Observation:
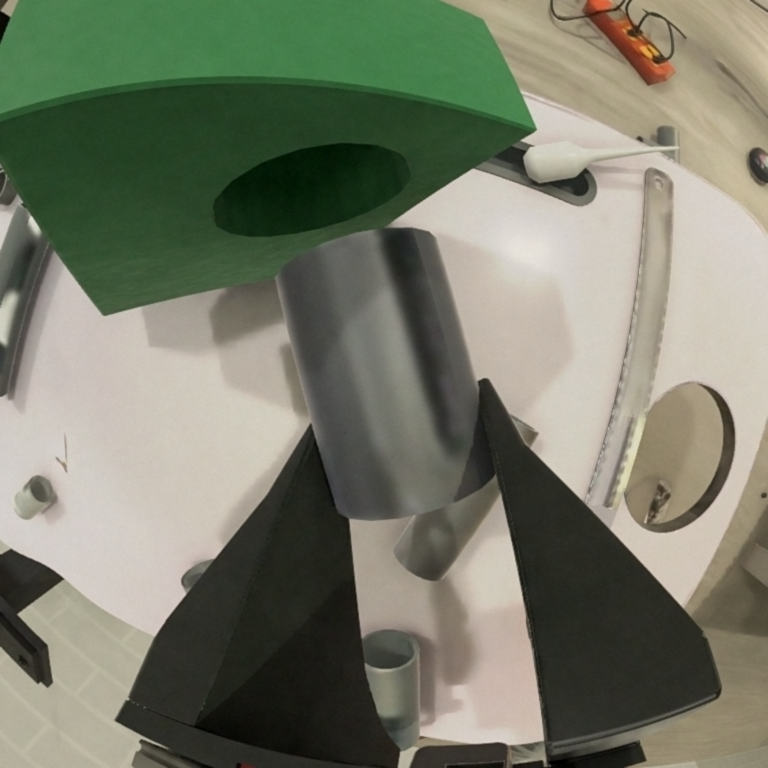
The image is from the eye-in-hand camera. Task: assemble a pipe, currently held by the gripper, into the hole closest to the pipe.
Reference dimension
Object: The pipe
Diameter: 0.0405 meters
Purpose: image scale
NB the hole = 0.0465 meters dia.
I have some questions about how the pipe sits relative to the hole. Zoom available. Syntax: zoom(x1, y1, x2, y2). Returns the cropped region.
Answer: zoom(40, 40, 510, 510)
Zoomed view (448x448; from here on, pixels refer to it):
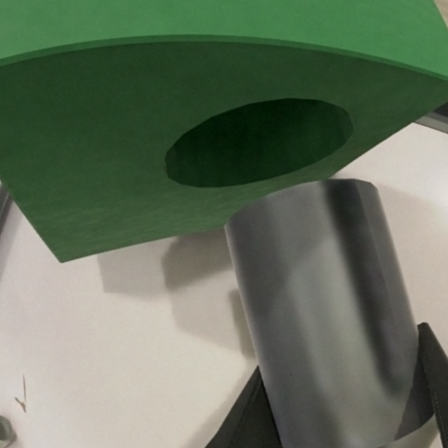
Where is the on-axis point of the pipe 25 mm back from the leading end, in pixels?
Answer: (326, 305)
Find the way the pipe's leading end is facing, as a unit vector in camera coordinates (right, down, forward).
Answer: [-0.26, -0.97, -0.02]
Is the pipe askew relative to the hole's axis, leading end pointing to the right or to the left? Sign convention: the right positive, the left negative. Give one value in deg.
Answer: -1
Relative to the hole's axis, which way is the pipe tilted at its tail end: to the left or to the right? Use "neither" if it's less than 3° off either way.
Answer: neither
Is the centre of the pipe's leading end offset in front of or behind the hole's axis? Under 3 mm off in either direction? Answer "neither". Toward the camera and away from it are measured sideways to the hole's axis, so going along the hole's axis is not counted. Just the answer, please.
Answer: behind
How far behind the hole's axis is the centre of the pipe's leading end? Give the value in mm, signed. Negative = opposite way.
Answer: +10.0
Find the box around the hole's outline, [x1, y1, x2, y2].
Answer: [162, 97, 354, 187]
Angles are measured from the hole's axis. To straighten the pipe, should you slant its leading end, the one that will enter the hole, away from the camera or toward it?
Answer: toward
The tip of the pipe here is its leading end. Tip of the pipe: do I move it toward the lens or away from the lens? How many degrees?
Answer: Toward the lens, 5°
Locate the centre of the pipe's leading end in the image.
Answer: (301, 212)
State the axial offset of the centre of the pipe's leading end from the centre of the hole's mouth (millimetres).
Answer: 15.8
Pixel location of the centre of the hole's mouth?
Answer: (260, 150)
